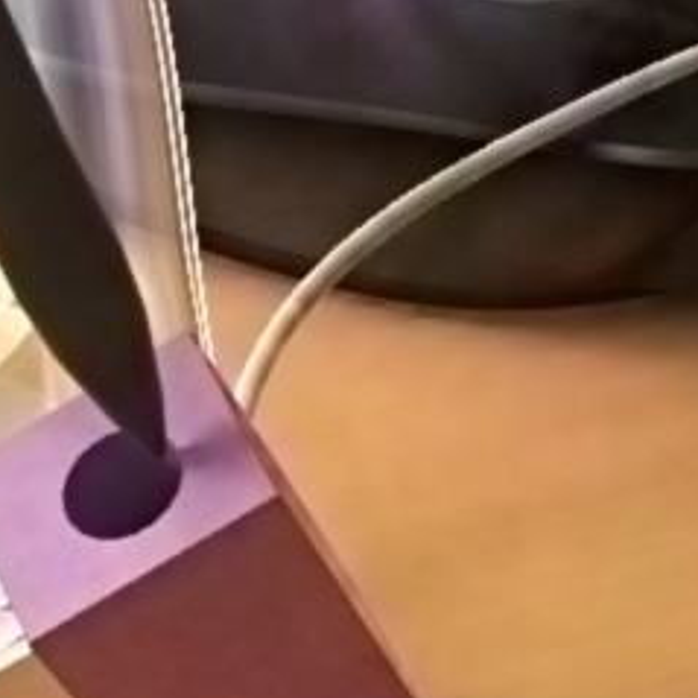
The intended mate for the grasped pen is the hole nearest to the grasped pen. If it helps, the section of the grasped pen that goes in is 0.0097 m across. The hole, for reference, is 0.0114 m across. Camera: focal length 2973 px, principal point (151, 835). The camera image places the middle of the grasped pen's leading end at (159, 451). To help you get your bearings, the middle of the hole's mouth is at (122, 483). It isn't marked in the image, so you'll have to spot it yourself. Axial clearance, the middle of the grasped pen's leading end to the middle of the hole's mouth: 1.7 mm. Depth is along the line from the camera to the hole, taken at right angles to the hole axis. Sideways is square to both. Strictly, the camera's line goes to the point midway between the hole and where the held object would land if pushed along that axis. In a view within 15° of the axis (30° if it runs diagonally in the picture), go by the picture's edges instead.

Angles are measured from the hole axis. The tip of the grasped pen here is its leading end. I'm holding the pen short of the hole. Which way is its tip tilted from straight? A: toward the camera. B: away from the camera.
A
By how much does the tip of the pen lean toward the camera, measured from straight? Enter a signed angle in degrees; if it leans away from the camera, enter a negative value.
6°
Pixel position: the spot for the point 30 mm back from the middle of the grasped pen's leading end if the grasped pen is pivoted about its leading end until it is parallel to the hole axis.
(16, 248)
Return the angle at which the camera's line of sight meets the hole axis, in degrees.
40°
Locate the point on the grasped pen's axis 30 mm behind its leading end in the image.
(35, 205)
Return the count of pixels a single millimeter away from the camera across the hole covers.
8.7
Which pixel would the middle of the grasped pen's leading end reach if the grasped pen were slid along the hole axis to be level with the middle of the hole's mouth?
(166, 461)
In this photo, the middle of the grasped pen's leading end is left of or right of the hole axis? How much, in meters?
right, 0.0043 m
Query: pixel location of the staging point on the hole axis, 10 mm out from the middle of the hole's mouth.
(76, 421)
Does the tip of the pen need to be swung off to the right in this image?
Yes.
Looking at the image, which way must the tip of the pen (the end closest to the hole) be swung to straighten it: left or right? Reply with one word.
right
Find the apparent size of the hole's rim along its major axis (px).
131 px
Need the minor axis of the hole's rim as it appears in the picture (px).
100 px
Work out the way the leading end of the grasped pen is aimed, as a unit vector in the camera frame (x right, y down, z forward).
[0.33, 0.55, 0.77]
